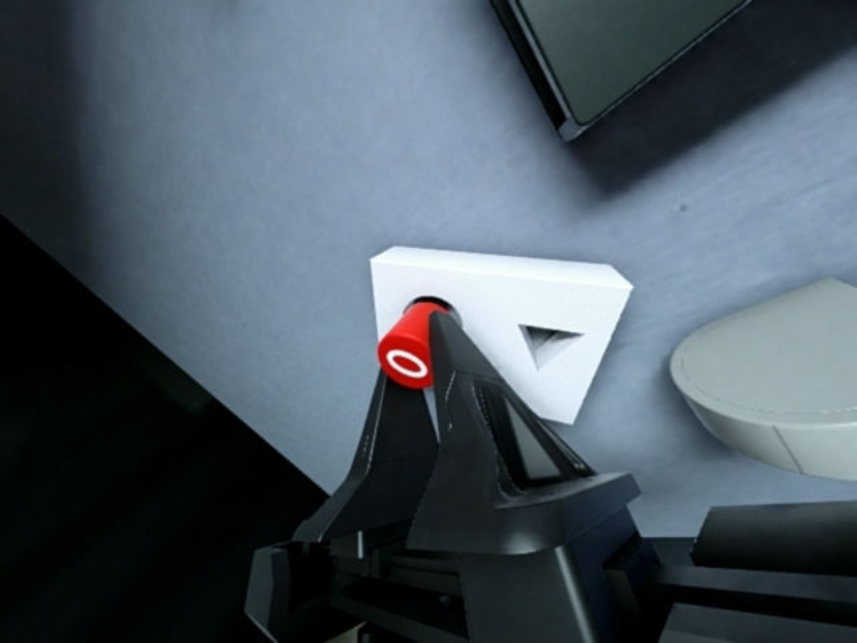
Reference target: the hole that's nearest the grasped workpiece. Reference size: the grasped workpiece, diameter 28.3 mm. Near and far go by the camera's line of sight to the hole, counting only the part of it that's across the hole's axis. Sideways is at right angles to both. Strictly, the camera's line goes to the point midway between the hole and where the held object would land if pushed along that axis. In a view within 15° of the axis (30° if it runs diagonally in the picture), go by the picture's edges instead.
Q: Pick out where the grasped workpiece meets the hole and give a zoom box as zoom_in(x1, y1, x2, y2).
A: zoom_in(360, 270, 500, 410)
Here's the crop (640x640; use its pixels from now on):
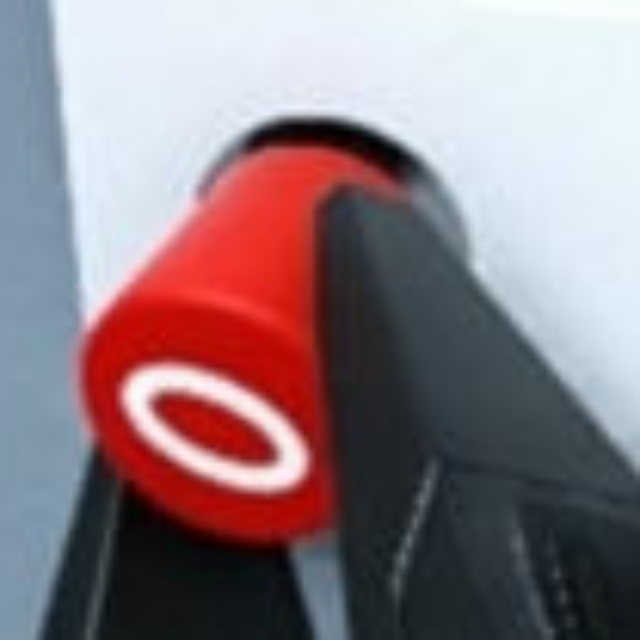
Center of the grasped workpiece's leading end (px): x=323, y=261
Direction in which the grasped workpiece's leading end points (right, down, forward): [0.35, -0.50, 0.79]
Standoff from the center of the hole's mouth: 3 mm
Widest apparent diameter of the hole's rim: 290 px
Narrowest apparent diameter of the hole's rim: 241 px
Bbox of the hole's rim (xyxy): [194, 114, 472, 369]
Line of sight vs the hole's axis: 34°
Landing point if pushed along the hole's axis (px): x=331, y=247
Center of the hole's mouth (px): x=328, y=249

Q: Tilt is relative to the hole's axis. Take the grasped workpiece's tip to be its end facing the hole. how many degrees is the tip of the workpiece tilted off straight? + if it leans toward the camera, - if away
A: +4°

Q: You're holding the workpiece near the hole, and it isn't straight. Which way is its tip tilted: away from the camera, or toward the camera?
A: toward

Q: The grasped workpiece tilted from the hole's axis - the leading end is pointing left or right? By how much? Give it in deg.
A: Right, 2°

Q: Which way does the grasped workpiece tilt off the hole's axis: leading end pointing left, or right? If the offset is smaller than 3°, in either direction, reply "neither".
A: neither
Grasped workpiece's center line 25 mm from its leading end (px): x=229, y=404
